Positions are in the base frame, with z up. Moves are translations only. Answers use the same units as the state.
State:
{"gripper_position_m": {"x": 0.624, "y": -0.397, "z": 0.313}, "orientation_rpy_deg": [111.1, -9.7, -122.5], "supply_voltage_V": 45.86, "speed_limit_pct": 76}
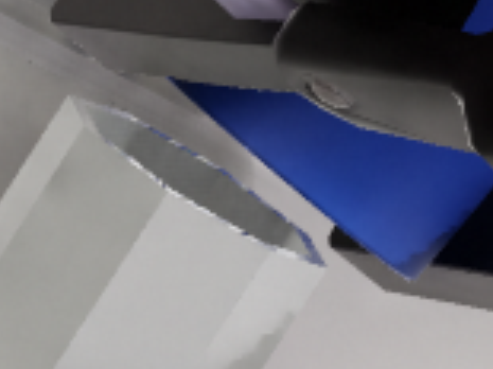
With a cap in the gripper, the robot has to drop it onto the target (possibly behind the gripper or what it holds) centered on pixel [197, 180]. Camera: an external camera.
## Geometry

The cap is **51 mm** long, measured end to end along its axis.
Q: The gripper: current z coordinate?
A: 0.313
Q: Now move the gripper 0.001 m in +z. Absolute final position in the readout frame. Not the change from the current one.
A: {"x": 0.624, "y": -0.397, "z": 0.314}
